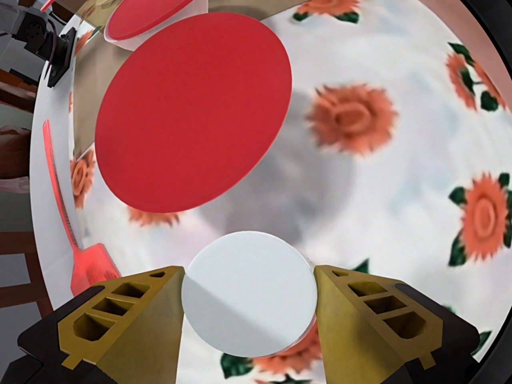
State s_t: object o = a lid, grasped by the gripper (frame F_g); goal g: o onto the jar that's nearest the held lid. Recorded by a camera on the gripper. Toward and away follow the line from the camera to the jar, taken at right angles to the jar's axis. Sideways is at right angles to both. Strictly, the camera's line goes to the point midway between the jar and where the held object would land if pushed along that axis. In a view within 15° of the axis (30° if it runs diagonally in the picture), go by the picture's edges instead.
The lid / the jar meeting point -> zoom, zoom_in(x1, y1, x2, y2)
zoom_in(120, 134, 370, 384)
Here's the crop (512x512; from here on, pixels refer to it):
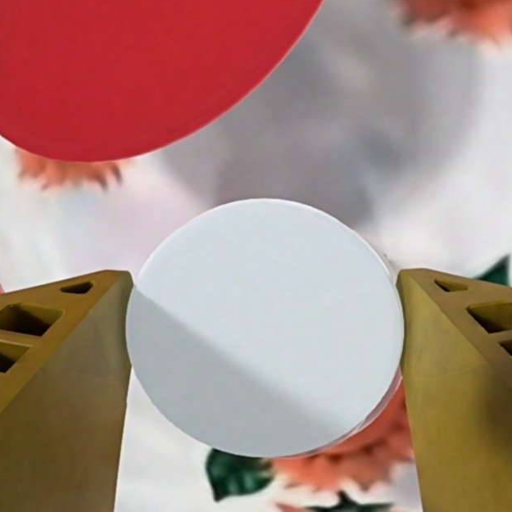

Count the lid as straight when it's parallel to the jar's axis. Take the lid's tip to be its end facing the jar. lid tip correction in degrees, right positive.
12

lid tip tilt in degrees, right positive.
-12

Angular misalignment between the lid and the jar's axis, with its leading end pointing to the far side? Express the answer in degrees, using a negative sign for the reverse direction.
+9

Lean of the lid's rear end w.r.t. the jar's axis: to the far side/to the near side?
near side

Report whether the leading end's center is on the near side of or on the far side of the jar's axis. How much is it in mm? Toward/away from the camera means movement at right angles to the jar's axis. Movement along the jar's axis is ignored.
near side, 14.1 mm

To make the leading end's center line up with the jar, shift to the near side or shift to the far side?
far side

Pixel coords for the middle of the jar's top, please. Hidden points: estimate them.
(270, 376)

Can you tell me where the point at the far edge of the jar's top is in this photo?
(219, 440)

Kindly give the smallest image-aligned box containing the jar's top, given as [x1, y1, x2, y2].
[173, 276, 378, 460]

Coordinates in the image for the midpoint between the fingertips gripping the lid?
(264, 293)

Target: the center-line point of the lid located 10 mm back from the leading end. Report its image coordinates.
(264, 341)

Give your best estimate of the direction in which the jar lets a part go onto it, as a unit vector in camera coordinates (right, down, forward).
[0.23, 0.12, 0.97]

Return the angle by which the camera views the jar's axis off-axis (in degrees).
29°

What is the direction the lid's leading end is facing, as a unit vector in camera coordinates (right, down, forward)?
[-0.03, 0.14, 0.99]

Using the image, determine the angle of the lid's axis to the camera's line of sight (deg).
18°

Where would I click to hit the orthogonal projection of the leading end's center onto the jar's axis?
(261, 390)

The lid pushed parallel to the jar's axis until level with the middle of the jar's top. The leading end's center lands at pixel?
(273, 316)

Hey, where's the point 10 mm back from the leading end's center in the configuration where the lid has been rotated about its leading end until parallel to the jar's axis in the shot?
(251, 341)
